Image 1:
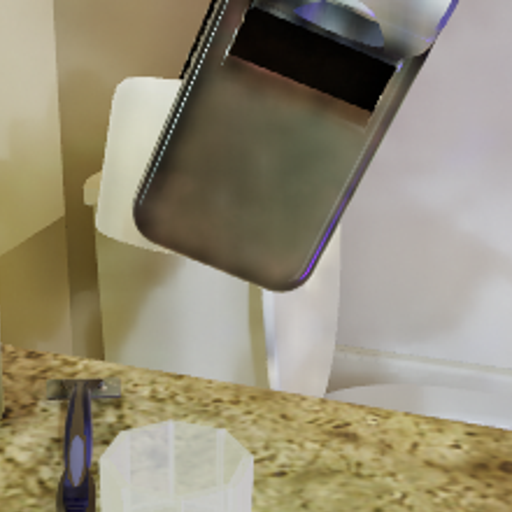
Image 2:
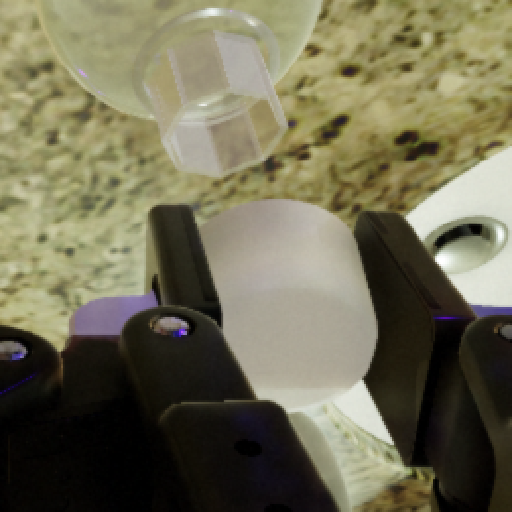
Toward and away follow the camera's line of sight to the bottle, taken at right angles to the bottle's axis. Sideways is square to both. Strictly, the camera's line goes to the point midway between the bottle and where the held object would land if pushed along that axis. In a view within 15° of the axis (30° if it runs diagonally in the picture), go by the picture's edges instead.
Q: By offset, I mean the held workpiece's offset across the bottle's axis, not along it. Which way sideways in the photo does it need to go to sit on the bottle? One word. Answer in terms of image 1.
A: left
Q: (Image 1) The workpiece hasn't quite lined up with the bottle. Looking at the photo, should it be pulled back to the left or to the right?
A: It should be pulled back to the left.
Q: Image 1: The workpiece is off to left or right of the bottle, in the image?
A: Right
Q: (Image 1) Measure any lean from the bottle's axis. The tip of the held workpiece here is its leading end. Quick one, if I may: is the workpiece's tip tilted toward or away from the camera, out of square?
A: Toward
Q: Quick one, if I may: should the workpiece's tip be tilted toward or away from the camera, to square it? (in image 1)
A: Away
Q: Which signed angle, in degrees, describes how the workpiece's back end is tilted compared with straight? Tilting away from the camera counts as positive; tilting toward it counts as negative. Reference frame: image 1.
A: +8°
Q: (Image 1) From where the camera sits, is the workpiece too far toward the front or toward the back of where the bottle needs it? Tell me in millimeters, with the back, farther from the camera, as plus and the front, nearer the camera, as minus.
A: +1.1 mm
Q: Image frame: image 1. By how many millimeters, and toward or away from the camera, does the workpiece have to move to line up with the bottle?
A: 1.1 mm toward the camera.
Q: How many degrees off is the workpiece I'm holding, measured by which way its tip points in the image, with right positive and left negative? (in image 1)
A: -8°
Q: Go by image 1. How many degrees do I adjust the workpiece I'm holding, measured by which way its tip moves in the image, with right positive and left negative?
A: 8°
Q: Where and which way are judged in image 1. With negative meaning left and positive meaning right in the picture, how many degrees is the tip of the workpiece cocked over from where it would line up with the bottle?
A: -8°
